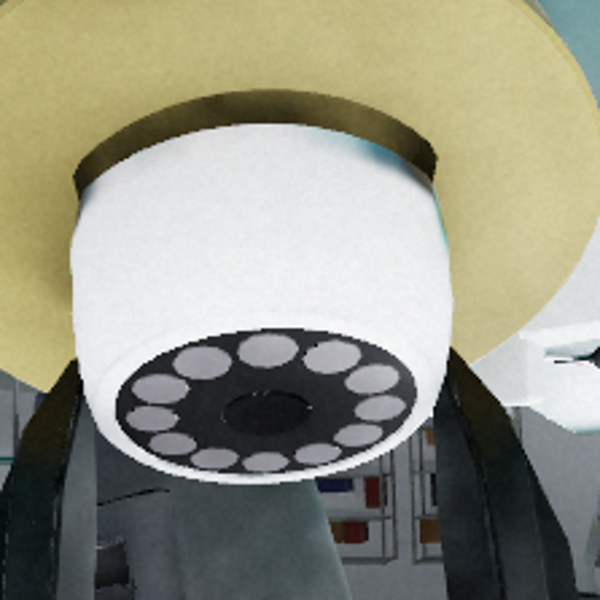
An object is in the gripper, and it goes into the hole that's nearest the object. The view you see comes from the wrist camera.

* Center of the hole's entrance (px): x=258, y=261
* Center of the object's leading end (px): x=257, y=283
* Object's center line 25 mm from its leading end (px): x=265, y=394
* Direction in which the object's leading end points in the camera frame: [-0.03, -0.84, 0.54]
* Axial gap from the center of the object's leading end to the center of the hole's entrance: 3.3 mm
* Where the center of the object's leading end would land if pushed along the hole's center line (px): x=256, y=271
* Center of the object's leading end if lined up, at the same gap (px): x=259, y=274
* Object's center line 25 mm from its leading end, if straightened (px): x=267, y=394
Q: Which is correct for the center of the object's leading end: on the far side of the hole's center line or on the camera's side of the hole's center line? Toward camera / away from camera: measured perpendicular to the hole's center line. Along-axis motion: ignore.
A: Far side
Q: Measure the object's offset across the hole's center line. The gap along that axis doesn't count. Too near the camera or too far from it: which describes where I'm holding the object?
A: Too far from it.
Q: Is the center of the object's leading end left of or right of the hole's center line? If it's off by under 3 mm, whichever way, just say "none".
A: none
